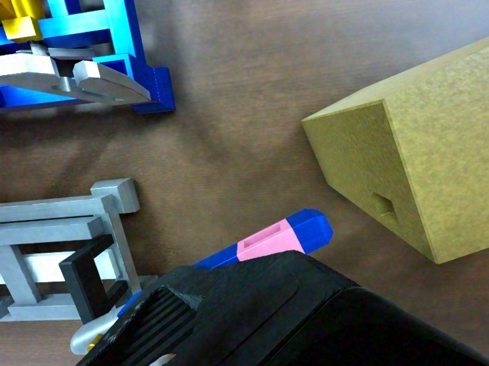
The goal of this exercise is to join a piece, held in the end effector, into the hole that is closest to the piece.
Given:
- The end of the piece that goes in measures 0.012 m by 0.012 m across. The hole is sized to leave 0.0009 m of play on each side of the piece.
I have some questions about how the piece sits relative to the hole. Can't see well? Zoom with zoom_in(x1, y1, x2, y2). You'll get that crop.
zoom_in(219, 90, 489, 360)
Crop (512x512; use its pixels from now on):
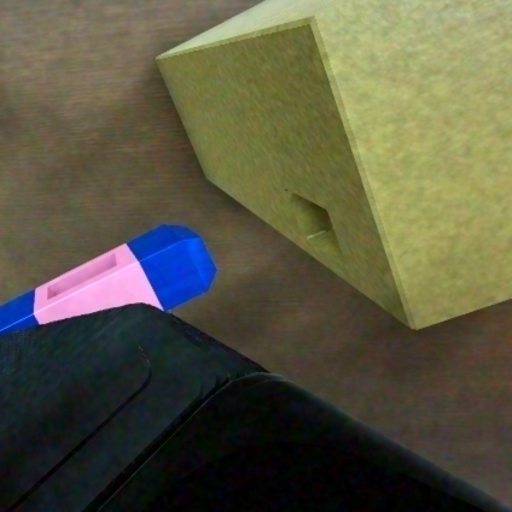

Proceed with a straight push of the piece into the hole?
No. Swing the piece's back end 4.0° toward the top of the picture and 6.0° to the far side, pivoting on its leading end. Turn it 5.9° clockwise, as seen from its back end. Shift the piece 5 mm toward the bottom of the picture and 5 mm to the far side. Then push it straight in.
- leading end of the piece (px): (201, 247)
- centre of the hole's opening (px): (314, 226)
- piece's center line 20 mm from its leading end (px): (116, 289)
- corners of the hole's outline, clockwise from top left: (284, 188), (326, 209), (348, 269), (304, 239)
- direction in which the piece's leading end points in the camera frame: [0.89, -0.46, -0.05]
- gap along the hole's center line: 23 mm
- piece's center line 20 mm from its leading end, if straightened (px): (114, 282)
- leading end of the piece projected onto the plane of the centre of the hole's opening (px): (309, 202)
